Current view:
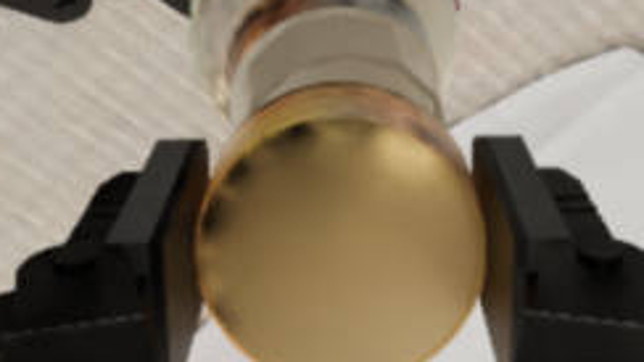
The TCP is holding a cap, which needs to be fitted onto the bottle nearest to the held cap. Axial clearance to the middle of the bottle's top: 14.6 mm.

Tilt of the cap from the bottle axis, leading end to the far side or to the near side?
far side
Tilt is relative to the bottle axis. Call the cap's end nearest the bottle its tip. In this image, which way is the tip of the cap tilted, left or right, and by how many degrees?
Right, 4 degrees
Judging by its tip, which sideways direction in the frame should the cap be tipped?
Left
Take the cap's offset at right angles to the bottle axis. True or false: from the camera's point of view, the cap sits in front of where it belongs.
False
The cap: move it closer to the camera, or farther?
Closer
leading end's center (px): [341, 208]
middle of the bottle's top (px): [344, 144]
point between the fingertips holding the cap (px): [340, 213]
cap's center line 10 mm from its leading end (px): [340, 235]
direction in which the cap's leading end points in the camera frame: [0.00, -0.22, 0.98]
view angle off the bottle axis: 34°
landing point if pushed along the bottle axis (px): [333, 155]
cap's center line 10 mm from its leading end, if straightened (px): [348, 250]
